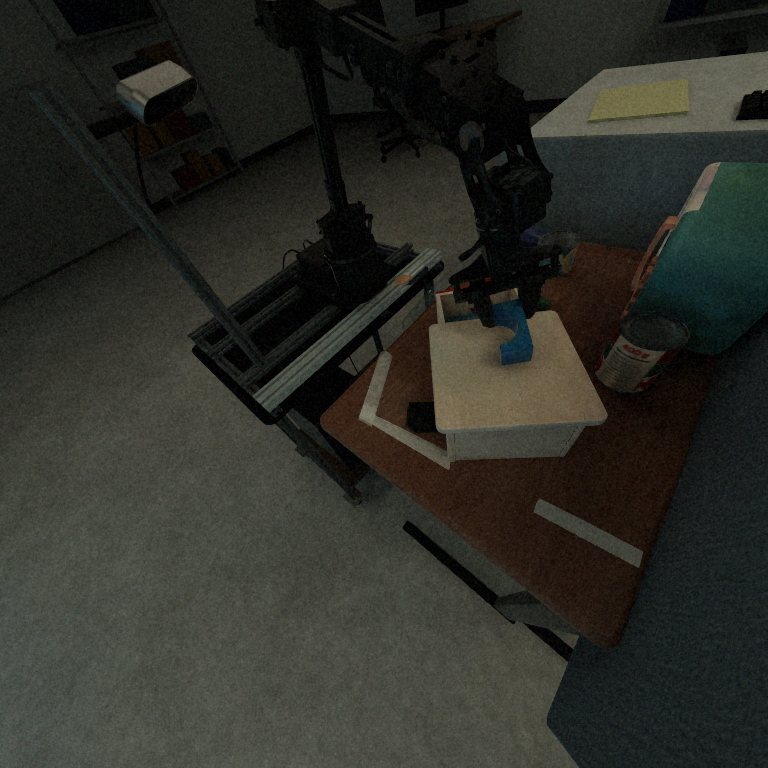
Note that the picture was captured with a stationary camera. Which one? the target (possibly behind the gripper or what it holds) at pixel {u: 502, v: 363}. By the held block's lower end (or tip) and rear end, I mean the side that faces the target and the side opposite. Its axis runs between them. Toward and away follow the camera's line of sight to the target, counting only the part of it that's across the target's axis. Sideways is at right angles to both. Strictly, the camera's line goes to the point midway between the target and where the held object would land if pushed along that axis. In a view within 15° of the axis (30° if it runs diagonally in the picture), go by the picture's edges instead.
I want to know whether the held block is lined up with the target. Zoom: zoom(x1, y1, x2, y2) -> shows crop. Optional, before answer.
zoom(350, 220, 680, 550)
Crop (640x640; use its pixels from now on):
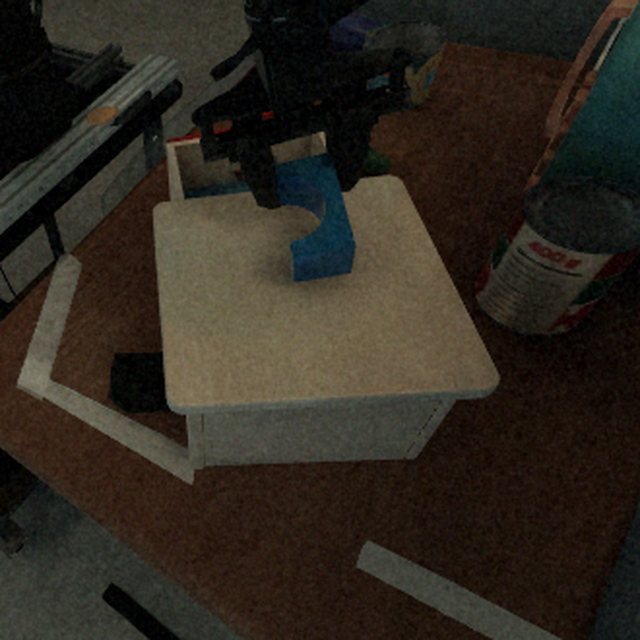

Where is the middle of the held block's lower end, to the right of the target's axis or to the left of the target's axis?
Right

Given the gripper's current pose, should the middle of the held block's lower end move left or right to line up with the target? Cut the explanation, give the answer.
Left

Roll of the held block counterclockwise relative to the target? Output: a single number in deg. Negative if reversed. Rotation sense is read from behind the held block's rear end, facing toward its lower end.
0

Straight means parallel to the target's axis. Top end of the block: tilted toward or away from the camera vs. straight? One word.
toward

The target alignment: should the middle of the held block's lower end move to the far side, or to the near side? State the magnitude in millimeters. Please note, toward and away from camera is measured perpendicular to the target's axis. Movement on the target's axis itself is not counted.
24.9 mm to the near side

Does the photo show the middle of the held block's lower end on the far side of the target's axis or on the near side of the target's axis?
Far side

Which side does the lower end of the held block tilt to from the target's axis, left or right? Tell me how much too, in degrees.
4° right

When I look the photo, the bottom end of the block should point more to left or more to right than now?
left

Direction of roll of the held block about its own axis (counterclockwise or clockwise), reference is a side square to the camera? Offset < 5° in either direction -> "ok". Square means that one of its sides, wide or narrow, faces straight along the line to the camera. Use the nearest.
Counterclockwise
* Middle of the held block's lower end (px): (311, 231)
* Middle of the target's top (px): (296, 277)
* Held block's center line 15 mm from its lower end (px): (312, 217)
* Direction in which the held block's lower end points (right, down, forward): [0.34, 0.39, 0.86]
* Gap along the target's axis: 11.6 mm
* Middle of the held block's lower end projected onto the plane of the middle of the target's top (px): (308, 246)
